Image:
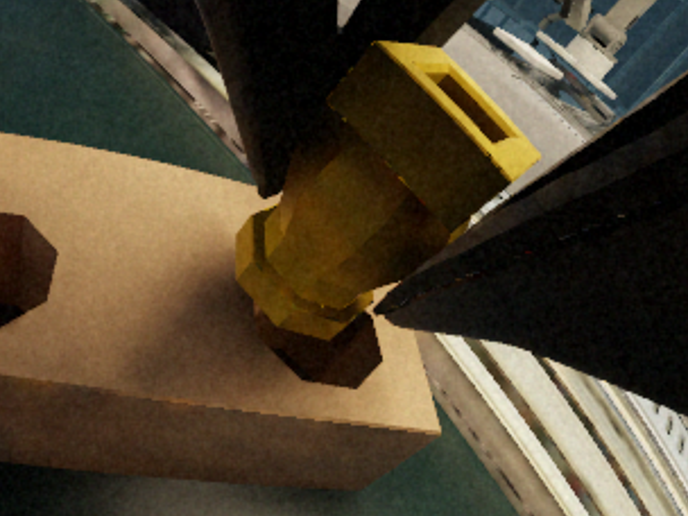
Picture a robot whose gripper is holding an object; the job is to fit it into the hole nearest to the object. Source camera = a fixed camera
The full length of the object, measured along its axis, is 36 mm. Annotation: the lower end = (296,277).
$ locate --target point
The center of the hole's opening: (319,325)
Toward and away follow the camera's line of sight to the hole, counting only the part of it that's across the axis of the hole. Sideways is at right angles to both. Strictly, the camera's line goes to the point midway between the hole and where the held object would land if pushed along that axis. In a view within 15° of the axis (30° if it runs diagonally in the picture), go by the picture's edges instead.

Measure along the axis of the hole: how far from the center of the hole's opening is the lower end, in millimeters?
7 mm

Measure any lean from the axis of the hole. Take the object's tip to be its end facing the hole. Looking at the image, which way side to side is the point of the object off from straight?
Left

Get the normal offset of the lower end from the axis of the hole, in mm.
7 mm
